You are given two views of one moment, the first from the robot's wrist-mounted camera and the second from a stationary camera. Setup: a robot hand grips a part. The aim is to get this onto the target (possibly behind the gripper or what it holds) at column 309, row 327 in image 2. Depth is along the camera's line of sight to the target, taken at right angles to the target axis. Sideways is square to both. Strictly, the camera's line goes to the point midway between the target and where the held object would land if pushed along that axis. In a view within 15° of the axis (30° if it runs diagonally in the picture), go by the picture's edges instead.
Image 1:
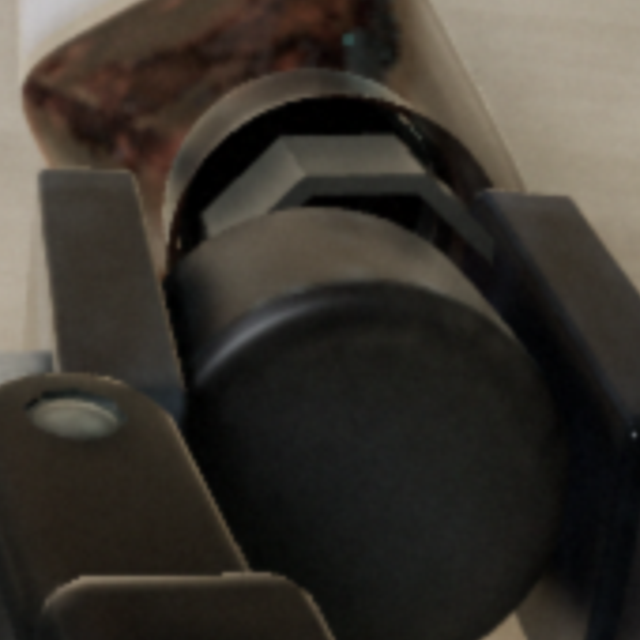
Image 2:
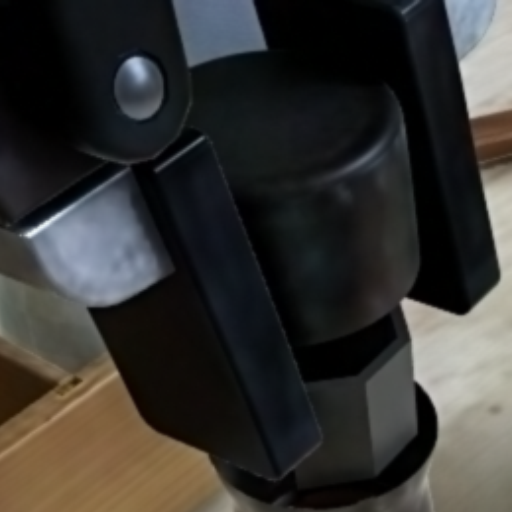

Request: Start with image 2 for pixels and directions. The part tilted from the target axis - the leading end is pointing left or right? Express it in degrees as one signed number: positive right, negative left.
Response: +5

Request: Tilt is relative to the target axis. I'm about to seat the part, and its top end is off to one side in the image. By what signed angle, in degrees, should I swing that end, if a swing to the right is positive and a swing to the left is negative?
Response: 5°

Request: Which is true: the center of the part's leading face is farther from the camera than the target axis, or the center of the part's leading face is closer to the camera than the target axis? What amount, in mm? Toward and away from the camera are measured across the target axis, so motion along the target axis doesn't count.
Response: 6 mm farther

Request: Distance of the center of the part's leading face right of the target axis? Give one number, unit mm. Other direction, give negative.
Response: 0

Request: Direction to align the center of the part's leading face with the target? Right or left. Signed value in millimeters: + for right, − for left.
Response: 0

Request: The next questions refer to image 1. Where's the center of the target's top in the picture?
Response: (364, 314)

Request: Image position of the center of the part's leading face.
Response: (308, 388)

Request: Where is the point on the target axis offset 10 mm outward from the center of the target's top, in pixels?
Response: (388, 356)

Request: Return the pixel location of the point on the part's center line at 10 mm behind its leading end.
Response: (336, 443)

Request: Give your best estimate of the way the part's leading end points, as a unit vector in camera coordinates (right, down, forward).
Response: [0.01, -0.25, 0.97]

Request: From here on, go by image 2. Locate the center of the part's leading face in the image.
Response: (297, 267)

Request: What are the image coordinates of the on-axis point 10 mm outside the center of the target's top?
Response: (298, 250)

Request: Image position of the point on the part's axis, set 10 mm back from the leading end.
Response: (278, 188)

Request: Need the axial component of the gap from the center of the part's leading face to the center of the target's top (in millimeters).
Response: 3

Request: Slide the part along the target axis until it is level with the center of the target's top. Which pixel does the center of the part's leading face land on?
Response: (301, 292)

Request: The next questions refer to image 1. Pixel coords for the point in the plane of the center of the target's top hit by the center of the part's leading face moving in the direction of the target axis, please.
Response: (302, 373)
